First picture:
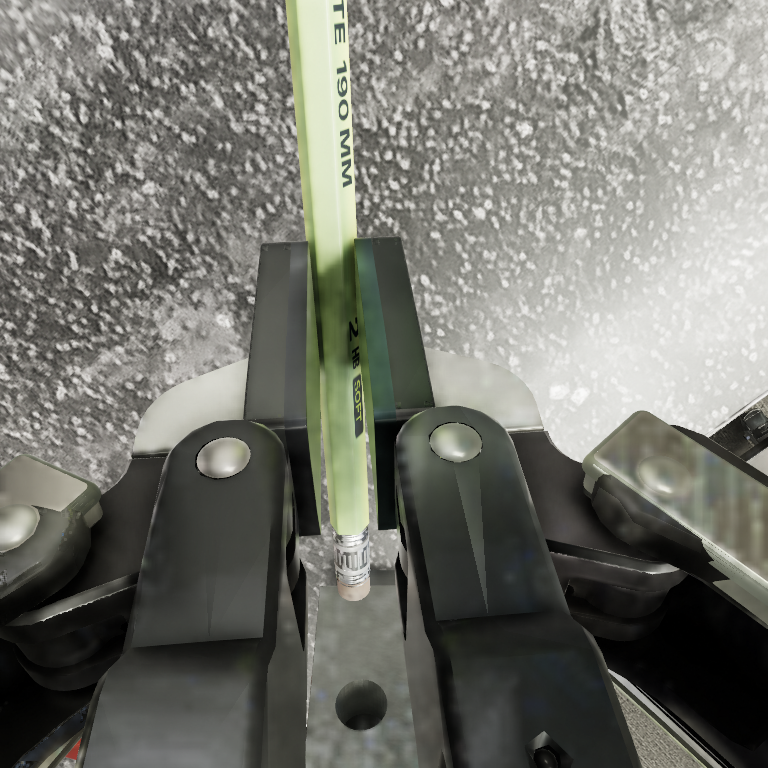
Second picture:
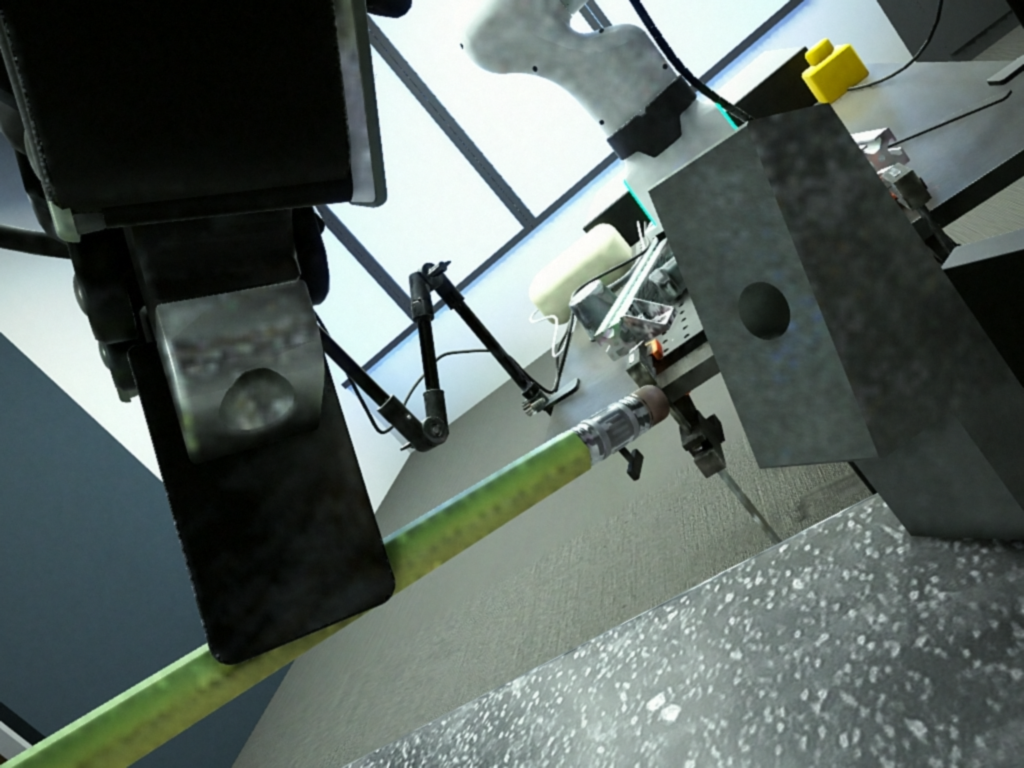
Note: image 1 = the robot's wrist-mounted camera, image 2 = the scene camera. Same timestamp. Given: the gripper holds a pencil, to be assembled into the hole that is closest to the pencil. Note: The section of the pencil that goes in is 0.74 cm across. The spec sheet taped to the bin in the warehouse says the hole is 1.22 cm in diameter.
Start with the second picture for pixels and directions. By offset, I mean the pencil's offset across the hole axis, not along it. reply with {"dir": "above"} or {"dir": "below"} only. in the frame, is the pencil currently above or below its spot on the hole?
{"dir": "below"}

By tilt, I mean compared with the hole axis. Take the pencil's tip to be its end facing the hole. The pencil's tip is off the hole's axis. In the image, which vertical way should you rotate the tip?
Down

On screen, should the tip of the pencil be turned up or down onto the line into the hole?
down

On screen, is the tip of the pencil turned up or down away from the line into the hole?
up
